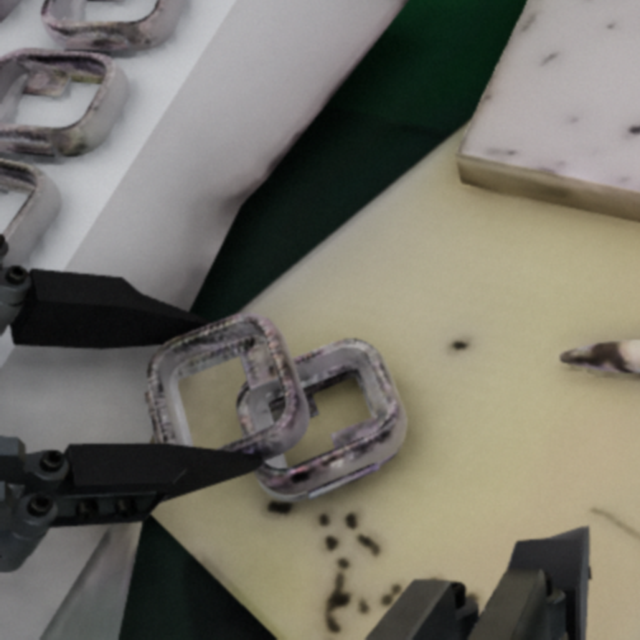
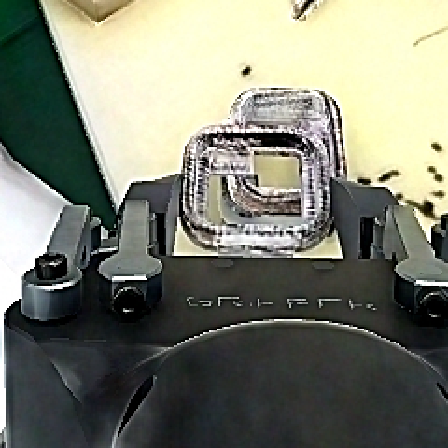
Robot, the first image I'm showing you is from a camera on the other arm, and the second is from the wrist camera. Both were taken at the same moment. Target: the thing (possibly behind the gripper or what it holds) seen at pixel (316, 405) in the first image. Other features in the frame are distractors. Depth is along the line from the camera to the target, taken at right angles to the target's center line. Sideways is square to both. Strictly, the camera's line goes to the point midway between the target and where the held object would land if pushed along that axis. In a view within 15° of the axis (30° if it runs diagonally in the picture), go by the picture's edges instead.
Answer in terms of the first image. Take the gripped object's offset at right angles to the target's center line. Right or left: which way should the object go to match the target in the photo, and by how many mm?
Right, 20.7 mm

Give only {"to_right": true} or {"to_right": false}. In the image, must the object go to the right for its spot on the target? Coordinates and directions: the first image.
{"to_right": true}

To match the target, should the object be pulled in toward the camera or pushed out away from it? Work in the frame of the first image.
Pulled in

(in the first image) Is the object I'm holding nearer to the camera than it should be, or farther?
It's farther than it should be.

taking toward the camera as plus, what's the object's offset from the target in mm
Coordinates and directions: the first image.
-16.5 mm
